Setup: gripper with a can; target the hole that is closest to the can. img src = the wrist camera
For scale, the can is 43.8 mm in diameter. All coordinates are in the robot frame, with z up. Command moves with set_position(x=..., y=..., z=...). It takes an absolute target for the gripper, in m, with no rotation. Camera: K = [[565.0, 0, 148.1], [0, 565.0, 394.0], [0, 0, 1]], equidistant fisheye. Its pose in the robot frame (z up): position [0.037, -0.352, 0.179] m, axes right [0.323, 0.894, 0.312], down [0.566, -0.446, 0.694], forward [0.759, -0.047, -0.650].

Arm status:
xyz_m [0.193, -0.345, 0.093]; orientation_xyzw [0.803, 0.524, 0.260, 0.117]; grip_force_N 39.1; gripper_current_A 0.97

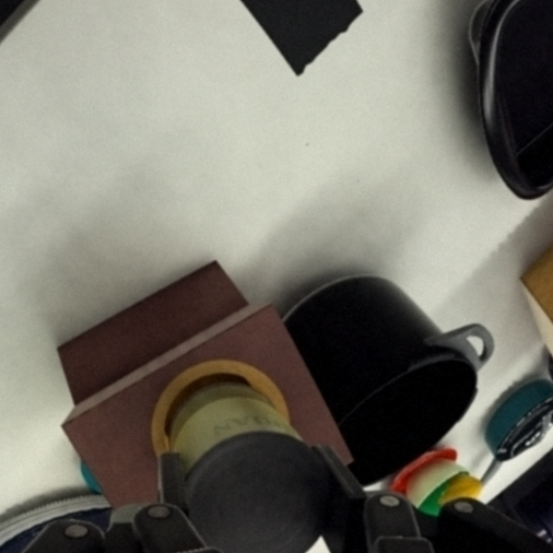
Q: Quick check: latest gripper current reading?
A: 0.97 A
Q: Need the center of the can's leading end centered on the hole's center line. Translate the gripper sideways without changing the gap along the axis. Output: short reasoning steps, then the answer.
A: Now at [0.193, -0.345, 0.093]
Move by [-0.001, 0.000, -0.001]
x: 0.193 - 0.001 = 0.192
y: -0.345 + 0.000 = -0.345
z: 0.093 - 0.001 = 0.092
=> set_position(x=0.192, y=-0.345, z=0.092)
